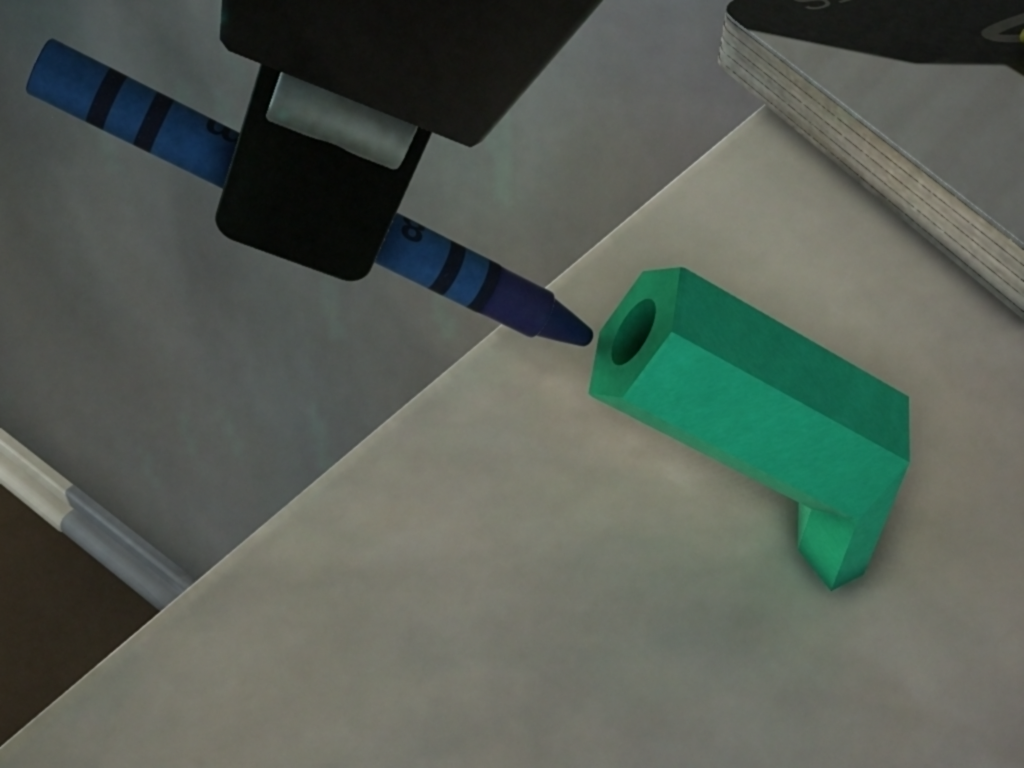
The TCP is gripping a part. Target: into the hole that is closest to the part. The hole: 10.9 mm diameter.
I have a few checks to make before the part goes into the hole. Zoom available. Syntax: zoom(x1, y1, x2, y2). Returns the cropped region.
zoom(460, 230, 720, 490)
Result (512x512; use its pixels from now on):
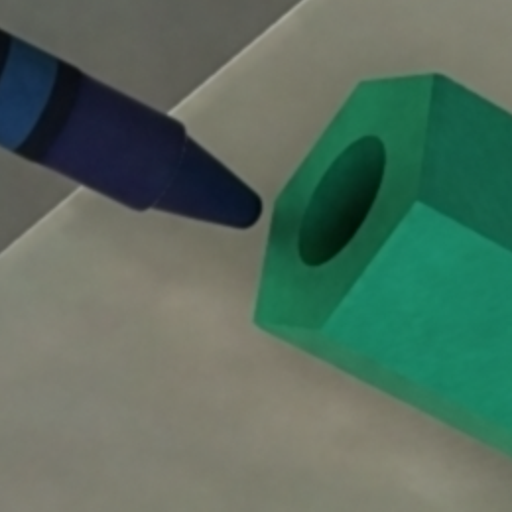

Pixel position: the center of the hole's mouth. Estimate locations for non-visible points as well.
[341, 200]

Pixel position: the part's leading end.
[258, 216]

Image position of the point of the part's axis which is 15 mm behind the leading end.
[93, 134]

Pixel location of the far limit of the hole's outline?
[315, 187]

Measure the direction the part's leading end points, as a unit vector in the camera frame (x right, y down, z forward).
[0.86, 0.40, 0.32]

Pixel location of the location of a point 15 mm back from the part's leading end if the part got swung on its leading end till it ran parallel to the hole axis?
[96, 130]

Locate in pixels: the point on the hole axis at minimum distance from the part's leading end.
[321, 190]

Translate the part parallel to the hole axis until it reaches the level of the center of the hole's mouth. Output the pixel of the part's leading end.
[276, 226]

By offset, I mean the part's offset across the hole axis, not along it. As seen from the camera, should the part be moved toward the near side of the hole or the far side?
near

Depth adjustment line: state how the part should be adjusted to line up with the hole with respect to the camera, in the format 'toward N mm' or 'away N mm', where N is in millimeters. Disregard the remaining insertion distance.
toward 9 mm

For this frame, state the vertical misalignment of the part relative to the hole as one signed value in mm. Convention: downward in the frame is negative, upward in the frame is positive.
-4 mm

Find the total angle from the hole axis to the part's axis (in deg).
2
